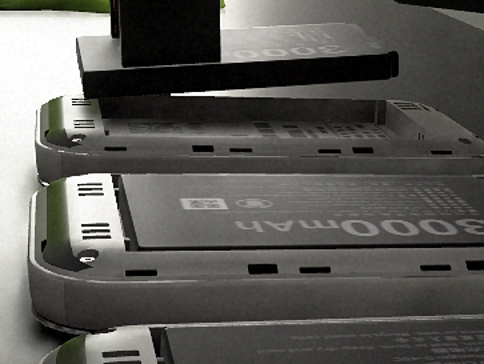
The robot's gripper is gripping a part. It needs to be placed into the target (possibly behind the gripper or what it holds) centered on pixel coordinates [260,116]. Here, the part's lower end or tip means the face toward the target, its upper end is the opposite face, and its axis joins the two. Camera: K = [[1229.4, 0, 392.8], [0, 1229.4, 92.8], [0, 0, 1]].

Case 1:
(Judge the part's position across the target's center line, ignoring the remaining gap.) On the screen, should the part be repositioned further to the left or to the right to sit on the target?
It should be repositioned further to the right.
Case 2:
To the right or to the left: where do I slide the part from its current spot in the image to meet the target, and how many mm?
To the right, 7 mm
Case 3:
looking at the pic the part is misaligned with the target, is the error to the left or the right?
to the left
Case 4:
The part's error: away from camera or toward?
Away from the camera.
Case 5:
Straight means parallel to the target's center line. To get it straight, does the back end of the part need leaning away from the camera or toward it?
Away from the camera
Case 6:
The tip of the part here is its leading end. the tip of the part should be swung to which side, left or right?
left
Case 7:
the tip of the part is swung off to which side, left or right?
right
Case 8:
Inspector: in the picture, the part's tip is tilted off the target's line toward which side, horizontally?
Right
